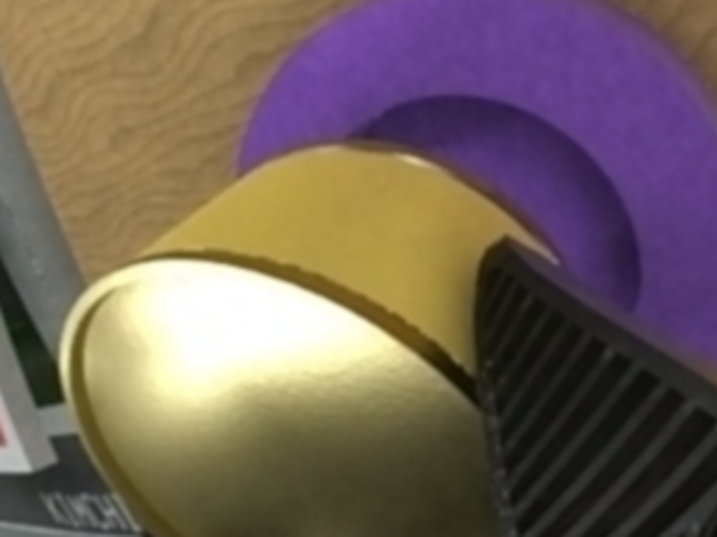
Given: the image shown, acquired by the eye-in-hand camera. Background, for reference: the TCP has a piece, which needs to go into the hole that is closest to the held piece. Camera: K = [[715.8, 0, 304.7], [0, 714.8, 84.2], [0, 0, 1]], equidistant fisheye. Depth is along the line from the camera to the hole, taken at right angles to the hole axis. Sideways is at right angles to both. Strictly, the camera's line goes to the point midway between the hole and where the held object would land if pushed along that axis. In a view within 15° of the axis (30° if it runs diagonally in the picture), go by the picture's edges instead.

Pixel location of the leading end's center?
[379, 335]
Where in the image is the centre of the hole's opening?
[461, 270]
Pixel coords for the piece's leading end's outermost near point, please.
[501, 190]
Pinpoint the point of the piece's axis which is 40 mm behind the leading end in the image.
[269, 493]
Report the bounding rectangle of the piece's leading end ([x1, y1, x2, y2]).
[202, 139, 591, 481]
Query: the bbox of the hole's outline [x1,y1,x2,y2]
[307, 95, 639, 416]
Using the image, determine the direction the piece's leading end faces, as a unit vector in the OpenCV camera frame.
[0.45, -0.29, 0.85]
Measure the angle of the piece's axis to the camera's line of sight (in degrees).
42°
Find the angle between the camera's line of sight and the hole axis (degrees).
32°
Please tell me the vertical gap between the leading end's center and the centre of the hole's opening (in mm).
34.5 mm
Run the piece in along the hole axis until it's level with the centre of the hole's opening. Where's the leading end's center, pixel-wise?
[449, 258]
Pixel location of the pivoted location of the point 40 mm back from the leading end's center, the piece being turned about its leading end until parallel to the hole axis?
[247, 468]
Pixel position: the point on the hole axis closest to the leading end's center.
[394, 350]
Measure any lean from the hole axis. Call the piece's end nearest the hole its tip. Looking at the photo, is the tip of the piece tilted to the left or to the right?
To the left.
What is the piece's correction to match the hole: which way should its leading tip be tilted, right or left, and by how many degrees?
Right, 6 degrees
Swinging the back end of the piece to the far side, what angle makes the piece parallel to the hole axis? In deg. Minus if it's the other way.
-2
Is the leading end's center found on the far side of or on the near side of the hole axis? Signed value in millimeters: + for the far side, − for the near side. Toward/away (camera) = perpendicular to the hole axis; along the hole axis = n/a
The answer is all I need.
-0.4
